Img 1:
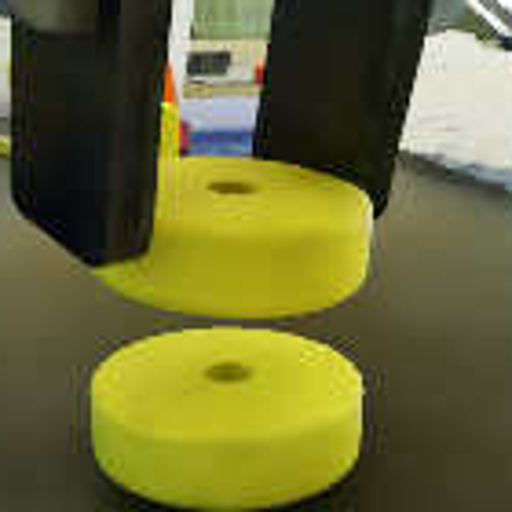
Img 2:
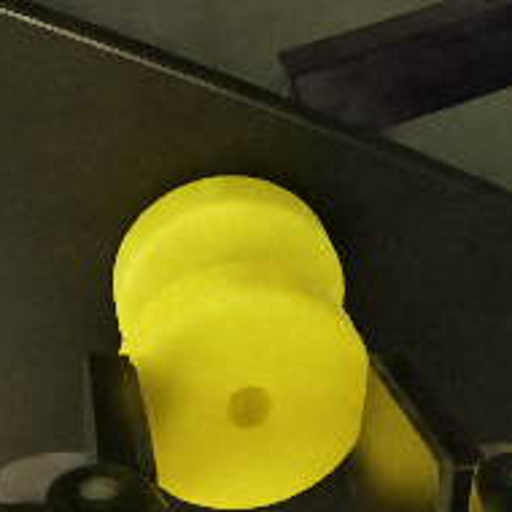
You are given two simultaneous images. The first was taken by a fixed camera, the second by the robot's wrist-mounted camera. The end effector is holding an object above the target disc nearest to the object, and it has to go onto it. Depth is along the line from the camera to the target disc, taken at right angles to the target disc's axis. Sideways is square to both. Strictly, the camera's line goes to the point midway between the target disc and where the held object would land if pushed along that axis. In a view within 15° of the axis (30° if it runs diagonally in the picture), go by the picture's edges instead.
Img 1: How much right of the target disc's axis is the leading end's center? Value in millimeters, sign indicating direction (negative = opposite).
0
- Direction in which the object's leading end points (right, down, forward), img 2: [-0.03, -0.44, 0.90]

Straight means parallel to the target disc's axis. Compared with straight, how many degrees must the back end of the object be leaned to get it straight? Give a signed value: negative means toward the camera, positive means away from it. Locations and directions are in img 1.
+3.5°

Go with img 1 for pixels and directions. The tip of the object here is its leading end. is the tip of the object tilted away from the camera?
yes
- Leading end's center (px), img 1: [228, 267]
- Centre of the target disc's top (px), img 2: [234, 307]
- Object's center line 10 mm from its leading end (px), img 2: [249, 404]
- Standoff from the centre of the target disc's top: 14 mm
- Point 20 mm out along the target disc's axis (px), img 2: [258, 380]
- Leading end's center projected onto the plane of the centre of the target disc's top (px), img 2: [221, 320]
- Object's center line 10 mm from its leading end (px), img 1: [232, 194]

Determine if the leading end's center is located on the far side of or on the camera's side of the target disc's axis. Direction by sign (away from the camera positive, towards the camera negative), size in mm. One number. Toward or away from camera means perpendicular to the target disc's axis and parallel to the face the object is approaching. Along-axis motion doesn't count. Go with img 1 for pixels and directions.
3

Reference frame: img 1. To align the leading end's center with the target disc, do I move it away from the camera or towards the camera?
Towards
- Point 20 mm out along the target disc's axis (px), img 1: [228, 226]

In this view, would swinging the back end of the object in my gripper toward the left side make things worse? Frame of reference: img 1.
No

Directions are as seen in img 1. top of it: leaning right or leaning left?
right
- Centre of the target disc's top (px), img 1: [227, 371]
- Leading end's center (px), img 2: [236, 369]
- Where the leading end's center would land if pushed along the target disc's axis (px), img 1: [227, 363]
